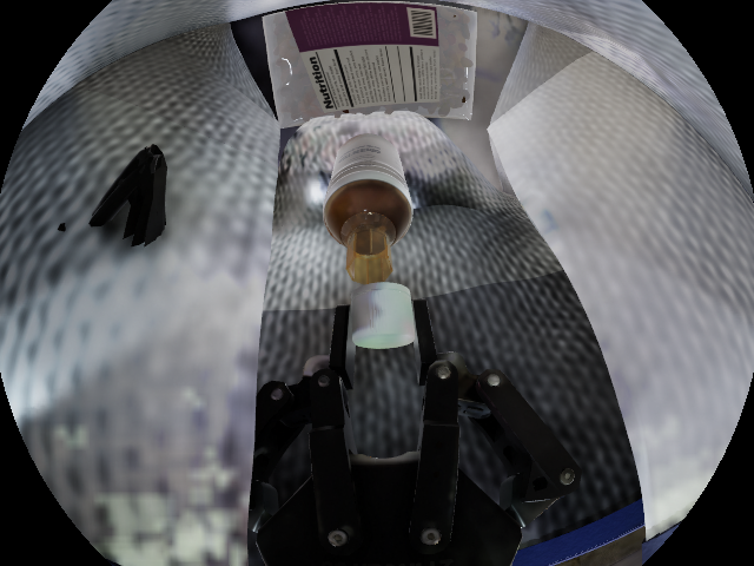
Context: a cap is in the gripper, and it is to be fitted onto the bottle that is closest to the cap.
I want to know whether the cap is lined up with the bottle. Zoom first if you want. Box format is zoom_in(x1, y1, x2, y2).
zoom_in(320, 230, 450, 360)
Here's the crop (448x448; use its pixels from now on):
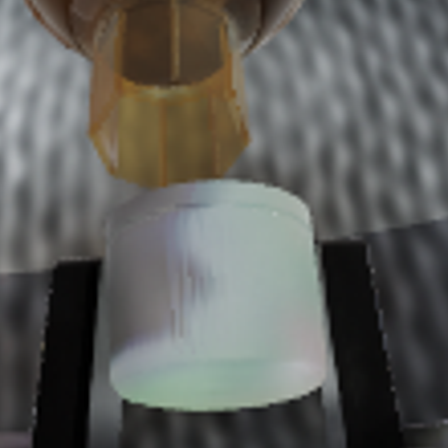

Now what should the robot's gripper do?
Tilt the cap's tail end 17.6° toward the camera, pivoting on its leading end. Shift the cap 5.4 mm left and 1.6 mm toward the camera. Then slide it straight on.

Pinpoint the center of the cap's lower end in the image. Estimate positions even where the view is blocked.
(207, 225)

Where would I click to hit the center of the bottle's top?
(169, 137)

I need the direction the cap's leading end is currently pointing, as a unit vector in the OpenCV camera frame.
[-0.03, -0.90, 0.43]

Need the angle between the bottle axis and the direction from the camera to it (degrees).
44.0°

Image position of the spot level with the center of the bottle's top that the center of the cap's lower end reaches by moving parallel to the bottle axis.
(203, 144)
